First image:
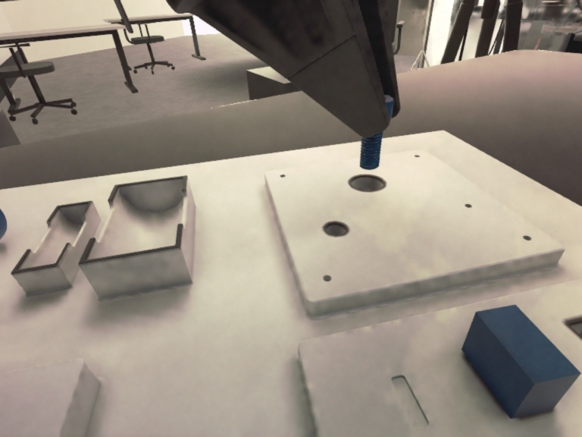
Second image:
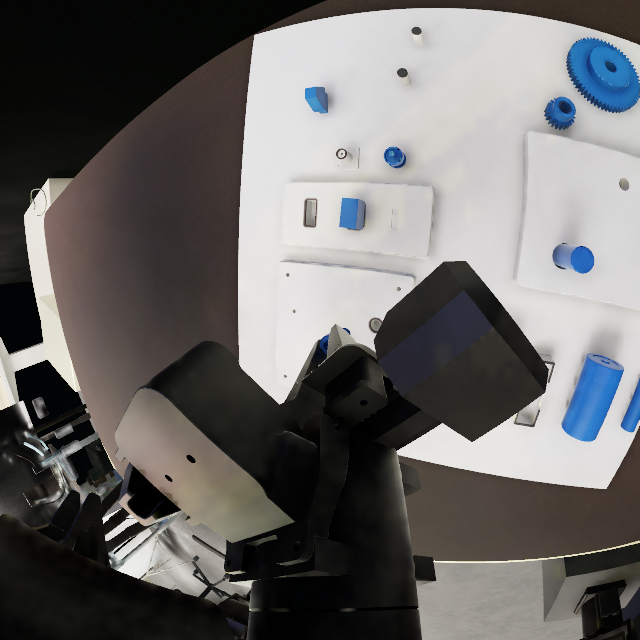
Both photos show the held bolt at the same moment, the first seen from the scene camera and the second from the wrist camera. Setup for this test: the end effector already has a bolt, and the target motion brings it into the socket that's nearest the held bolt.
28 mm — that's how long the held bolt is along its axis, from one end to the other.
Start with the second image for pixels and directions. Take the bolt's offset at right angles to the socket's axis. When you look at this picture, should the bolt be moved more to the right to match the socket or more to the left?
right
